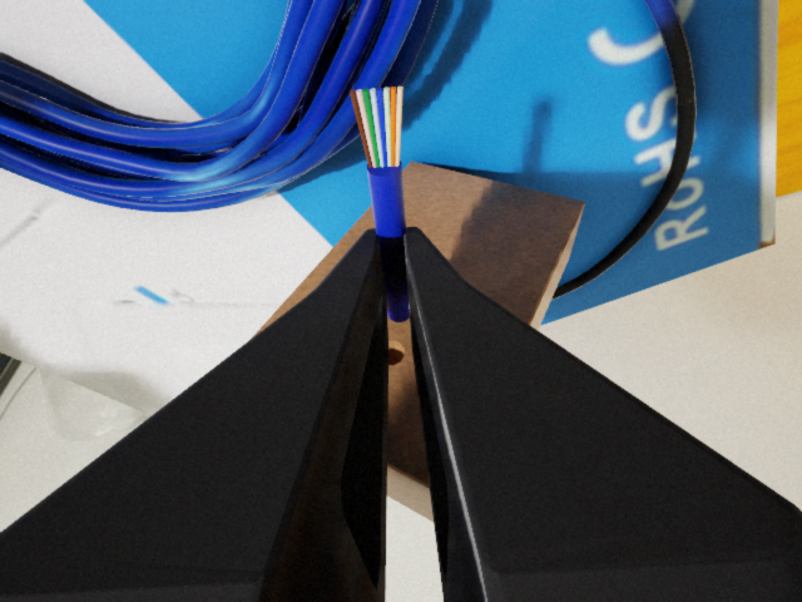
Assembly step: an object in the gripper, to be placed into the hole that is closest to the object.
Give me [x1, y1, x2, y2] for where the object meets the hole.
[300, 220, 510, 430]
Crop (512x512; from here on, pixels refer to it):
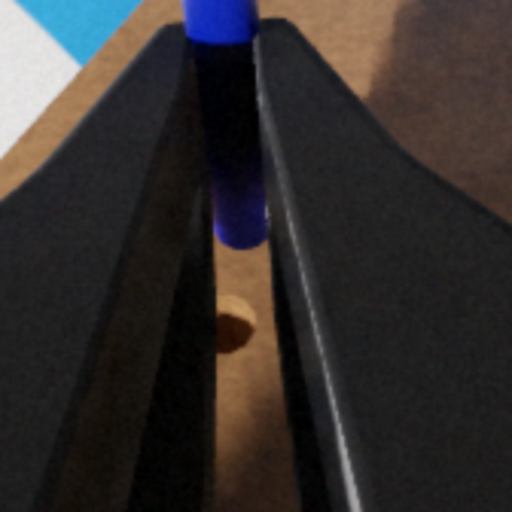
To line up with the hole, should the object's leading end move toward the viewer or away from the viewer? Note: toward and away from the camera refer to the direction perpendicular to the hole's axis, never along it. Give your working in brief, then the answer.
Leading end at [243, 225], hole at [220, 324]
Gap along the axis ≈ 14.4 mm
Pushed straight in, it lands at [254, 307]
Its miss has a component of 11.3 px away from the viewer
Scale that way ≈ 7.52 px/mm
Offset = 11.3 / 7.52 = 1.5 mm
Answer: Toward
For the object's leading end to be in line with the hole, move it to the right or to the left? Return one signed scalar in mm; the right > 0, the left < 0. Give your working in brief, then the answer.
Leading end at [243, 225], hole at [220, 324]
Gap along the axis ≈ 14.4 mm
Pushed straight in, it lands at [254, 307]
Its miss has a component of 36.8 px to the right
Scale that way ≈ 9.07 px/mm
Offset = 36.8 / 9.07 = 4.1 mm
Answer: -4.1
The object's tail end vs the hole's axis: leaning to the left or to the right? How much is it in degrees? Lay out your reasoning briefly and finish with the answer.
Leading end at [243, 225]
20 mm back along its center line: [229, 88]
If it were straight, that would be at [224, 80]
The difference has a component of 3.5 px to the right
At about 11.62 px/mm, that's 3.5 / 11.62 = 0.3 mm
Its tail end leans asin(0.3 / 20) = 1° that way, so its leading end points to the left
Answer: Right, 1°
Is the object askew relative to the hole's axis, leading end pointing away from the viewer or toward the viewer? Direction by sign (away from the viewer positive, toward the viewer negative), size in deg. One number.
+3
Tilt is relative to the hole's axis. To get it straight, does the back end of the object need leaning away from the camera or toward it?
Away from the camera
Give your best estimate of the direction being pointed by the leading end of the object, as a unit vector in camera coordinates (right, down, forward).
[0.06, 0.61, 0.79]
